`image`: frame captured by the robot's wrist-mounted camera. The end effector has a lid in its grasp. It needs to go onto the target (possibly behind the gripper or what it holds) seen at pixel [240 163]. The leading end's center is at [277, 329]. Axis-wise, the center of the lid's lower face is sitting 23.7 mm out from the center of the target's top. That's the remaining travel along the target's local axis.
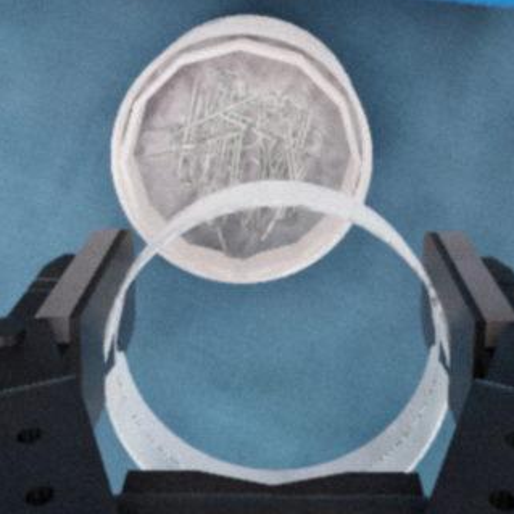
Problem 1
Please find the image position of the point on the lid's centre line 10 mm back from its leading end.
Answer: [277, 360]

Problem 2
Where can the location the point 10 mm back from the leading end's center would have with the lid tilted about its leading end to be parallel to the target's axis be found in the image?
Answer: [276, 358]

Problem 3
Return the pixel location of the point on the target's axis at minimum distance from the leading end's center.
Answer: [233, 199]

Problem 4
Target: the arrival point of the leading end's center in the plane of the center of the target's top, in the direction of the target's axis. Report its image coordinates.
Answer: [278, 276]

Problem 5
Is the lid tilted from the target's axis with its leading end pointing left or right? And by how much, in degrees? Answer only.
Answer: Left, 1°

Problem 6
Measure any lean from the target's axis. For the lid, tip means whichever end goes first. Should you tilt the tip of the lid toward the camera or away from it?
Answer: away

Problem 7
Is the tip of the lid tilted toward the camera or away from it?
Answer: toward

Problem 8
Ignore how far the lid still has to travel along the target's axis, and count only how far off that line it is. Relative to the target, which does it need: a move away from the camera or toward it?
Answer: toward

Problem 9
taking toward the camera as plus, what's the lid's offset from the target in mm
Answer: -24 mm

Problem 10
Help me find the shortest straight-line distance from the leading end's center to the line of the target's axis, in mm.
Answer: 26 mm
